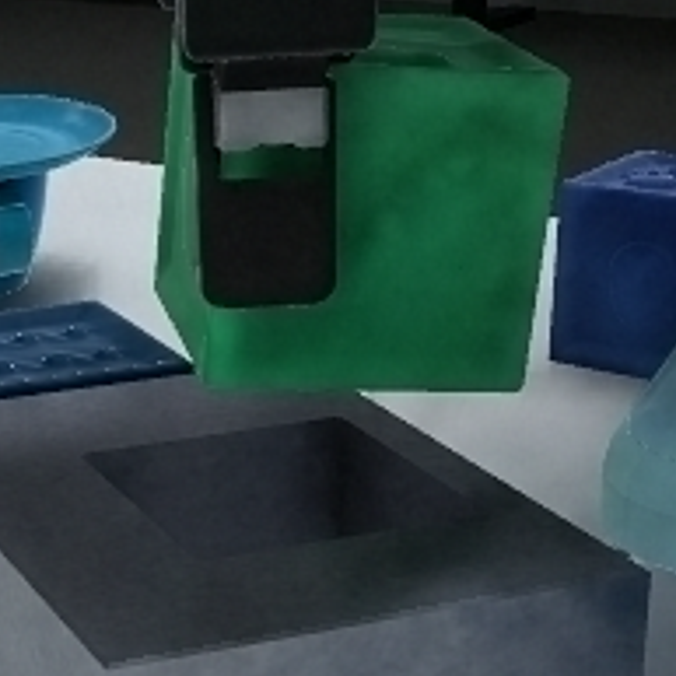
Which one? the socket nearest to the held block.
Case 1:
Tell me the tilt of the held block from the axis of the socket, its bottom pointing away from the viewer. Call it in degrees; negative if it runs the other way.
0.5

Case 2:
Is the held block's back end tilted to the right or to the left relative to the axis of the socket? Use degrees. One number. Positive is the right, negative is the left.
4.4

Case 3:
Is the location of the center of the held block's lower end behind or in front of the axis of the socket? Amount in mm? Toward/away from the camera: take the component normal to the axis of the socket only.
1.9 mm behind

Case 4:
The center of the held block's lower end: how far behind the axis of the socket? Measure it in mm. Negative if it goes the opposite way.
1.9

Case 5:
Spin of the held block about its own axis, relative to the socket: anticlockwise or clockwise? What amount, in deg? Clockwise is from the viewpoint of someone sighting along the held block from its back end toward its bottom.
13.7° clockwise

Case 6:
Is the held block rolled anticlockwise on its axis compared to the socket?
No
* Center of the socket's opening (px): (275, 482)
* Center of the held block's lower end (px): (327, 341)
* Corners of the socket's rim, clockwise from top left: (78, 454), (340, 416), (490, 513), (198, 562)
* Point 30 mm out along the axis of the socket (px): (278, 322)
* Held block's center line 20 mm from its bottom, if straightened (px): (330, 230)
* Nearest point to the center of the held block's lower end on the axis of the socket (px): (277, 344)
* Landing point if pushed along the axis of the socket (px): (324, 479)
